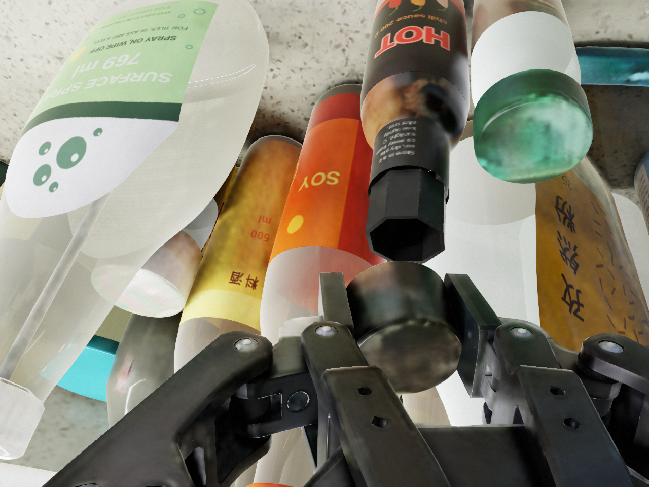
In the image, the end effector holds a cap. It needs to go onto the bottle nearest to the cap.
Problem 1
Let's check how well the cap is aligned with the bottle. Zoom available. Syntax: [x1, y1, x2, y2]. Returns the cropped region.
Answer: [280, 150, 540, 410]
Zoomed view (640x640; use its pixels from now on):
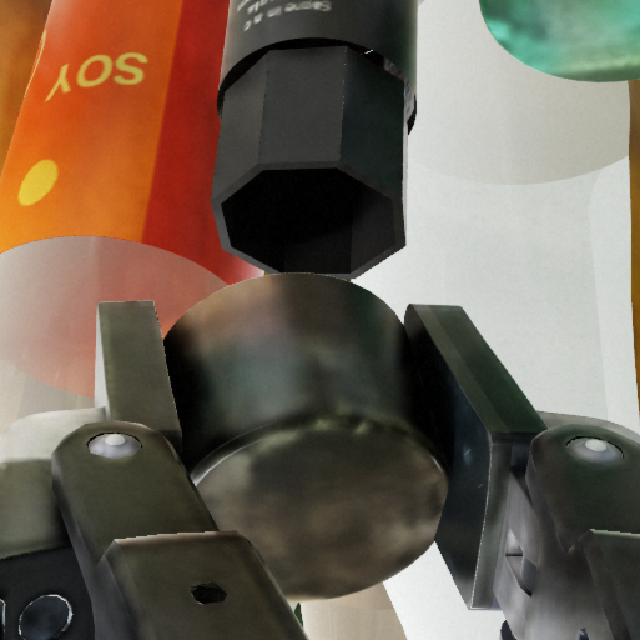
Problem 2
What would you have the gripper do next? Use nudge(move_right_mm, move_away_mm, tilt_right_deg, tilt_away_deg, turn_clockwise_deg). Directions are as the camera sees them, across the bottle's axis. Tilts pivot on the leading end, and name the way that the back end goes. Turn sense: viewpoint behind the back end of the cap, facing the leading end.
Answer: nudge(2.2, -1.3, -11, 13, 0)
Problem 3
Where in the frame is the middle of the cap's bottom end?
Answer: x=280, y=369
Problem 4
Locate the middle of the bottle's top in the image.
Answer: x=308, y=223
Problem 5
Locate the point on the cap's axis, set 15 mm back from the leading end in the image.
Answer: x=297, y=456
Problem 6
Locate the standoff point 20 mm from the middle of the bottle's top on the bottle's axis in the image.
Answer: x=299, y=342
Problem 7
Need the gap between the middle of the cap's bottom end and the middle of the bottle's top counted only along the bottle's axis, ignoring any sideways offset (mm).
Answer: 23.7
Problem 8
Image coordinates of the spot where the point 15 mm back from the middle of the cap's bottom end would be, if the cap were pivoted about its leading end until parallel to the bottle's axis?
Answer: x=272, y=472
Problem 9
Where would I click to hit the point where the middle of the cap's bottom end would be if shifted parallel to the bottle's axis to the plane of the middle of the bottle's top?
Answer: x=292, y=227
